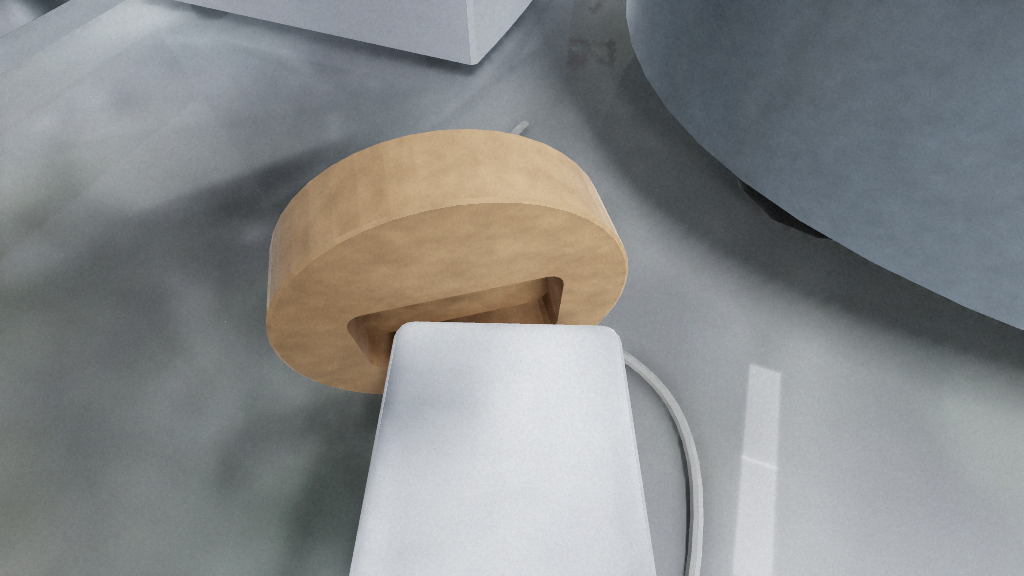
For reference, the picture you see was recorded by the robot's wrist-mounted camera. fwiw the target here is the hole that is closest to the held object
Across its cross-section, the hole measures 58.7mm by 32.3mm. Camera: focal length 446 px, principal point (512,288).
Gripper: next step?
Swing the held object's tail end 15° right and 4° away from the camera, pivoting on its leading end. Shift the held object 10.8 mm left and 2.6 mm away from the camera. Then push it straight in.
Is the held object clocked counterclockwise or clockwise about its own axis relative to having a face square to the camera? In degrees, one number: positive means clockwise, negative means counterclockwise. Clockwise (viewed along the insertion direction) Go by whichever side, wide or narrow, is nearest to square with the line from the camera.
0
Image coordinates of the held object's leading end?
(508,344)
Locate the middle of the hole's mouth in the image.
(463,324)
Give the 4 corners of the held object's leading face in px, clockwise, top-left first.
(400,316), (616,320), (597,368), (417,365)
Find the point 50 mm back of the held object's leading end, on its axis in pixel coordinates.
(504,560)
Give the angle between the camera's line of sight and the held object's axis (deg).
61°
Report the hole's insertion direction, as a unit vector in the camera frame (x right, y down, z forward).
[-0.24, -0.82, 0.52]
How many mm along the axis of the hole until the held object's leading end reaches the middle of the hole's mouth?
10.7 mm
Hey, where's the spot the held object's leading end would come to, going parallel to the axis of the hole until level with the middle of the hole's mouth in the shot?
(499,311)
